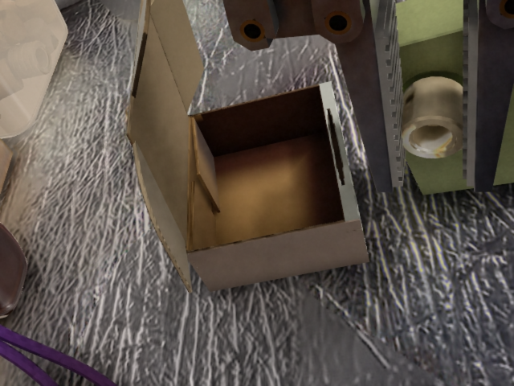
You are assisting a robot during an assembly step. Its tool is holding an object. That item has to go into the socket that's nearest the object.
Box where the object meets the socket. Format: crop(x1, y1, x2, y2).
crop(330, 0, 510, 180)
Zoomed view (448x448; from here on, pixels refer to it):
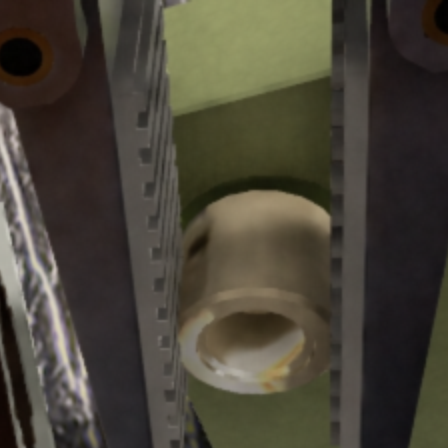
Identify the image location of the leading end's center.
[260, 243]
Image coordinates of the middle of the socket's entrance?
[262, 243]
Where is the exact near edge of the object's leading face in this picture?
[261, 185]
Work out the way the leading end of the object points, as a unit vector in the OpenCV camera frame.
[0.20, -0.82, 0.53]
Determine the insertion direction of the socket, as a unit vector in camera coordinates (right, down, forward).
[0.19, -0.81, 0.56]
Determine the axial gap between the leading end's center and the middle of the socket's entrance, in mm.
5.5 mm
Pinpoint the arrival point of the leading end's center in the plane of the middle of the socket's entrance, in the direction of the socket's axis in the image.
[261, 211]
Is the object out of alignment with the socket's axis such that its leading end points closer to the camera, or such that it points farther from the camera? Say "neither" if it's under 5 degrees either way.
neither
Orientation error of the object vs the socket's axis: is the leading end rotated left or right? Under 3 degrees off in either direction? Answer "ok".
ok
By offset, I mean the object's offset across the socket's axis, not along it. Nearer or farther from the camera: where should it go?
farther
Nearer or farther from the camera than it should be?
nearer
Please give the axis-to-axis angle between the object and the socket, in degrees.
2 degrees
